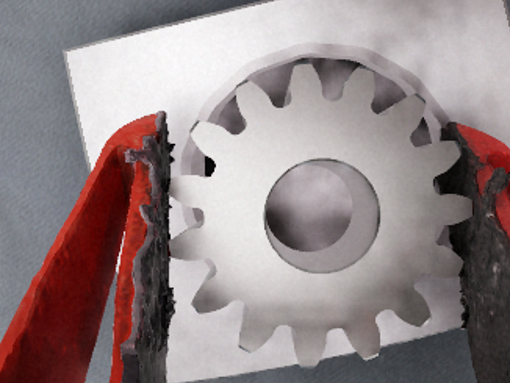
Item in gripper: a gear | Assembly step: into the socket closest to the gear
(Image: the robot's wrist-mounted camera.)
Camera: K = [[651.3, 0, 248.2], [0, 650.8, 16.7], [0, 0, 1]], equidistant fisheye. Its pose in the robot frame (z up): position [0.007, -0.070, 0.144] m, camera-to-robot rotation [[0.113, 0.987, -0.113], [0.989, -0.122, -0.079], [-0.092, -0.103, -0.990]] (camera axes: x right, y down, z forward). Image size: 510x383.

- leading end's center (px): [308, 208]
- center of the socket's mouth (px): [321, 185]
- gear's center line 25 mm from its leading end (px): [322, 216]
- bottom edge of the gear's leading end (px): [308, 328]
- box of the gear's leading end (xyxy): [186, 87, 429, 327]
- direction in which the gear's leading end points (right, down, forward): [0.02, 0.25, 0.97]

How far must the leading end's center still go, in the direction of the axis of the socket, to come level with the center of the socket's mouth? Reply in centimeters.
Can't tell exactly from nearly end-on: roughly 0.10 to 1.40 cm. A side view would settle it.
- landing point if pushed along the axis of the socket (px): [308, 204]
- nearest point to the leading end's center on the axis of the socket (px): [322, 189]

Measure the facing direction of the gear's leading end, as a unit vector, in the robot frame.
[0.14, -0.09, -0.99]

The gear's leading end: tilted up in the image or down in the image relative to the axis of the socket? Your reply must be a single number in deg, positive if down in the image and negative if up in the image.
9

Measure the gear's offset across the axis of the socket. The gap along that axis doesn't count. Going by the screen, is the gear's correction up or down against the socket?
The correction is up on the screen.

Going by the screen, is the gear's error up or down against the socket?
The error is down on the screen.

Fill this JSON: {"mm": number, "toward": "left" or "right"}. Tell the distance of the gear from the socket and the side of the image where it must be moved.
{"mm": 2.3, "toward": "right"}

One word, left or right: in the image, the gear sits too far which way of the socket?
left

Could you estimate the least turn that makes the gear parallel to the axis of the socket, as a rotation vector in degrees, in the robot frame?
[5, 8, 0]

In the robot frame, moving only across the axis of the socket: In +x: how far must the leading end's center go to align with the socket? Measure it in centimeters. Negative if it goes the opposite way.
-0.31

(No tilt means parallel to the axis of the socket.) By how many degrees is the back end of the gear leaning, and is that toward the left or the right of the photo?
4°, toward the right.

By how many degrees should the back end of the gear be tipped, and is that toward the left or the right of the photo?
4°, toward the left.
